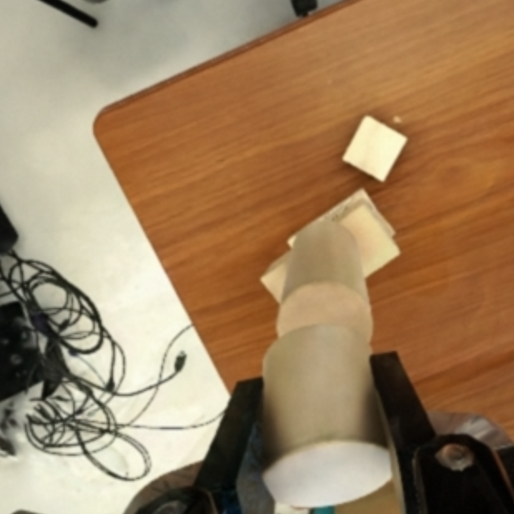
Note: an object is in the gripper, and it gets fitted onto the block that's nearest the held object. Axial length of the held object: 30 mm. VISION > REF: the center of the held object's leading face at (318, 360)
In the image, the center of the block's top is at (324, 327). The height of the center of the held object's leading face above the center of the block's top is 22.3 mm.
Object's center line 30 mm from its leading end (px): (330, 478)
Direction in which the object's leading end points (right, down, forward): [-0.14, -0.61, 0.78]
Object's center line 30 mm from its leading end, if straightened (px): (304, 438)
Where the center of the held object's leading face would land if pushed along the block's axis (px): (324, 325)

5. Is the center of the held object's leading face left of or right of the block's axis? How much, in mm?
Left, 0.2 mm

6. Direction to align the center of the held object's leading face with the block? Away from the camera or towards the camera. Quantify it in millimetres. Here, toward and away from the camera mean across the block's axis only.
Away, 0.7 mm

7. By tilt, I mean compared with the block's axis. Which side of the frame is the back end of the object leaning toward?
Right

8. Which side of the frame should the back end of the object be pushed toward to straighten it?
Left

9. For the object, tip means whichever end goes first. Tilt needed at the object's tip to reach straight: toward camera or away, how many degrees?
Away, 22°
